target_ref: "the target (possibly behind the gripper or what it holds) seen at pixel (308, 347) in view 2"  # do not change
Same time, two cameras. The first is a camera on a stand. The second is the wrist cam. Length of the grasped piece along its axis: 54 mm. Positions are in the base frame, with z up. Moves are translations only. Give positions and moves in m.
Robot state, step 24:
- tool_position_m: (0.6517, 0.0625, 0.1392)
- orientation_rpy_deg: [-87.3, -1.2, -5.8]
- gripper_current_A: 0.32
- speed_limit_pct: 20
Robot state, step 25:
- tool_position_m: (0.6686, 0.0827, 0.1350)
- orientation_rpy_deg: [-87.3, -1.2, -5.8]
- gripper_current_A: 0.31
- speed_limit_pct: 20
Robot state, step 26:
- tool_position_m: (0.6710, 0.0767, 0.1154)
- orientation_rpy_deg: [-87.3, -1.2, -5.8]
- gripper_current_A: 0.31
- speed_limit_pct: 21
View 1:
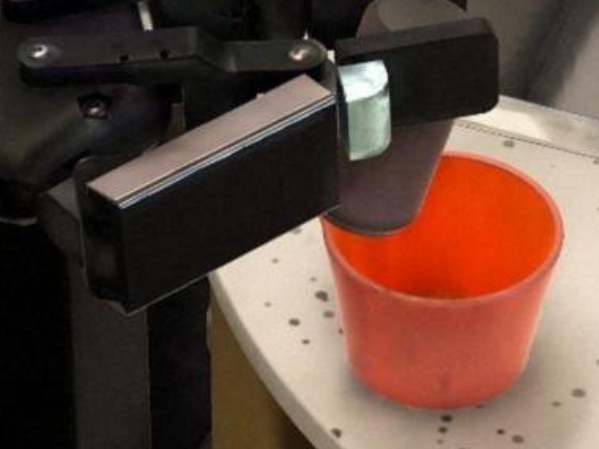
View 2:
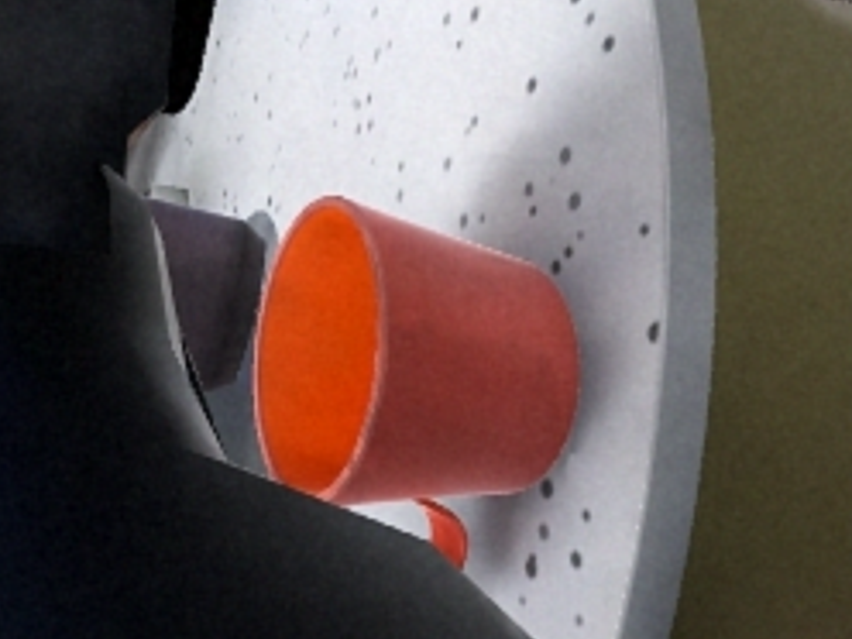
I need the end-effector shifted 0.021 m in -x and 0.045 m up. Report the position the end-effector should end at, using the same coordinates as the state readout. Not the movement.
(0.6500, 0.0767, 0.1604)
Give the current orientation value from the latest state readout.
[-87.3, -1.2, -5.8]
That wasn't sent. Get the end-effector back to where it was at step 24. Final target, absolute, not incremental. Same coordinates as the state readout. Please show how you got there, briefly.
Now at (0.6710, 0.0767, 0.1154)
Move by (-0.0193, -0.0142, 0.0238)
x: 0.6710 - 0.0193 = 0.6517
y: 0.0767 - 0.0142 = 0.0625
z: 0.1154 + 0.0238 = 0.1392
Answer: (0.6517, 0.0625, 0.1392)
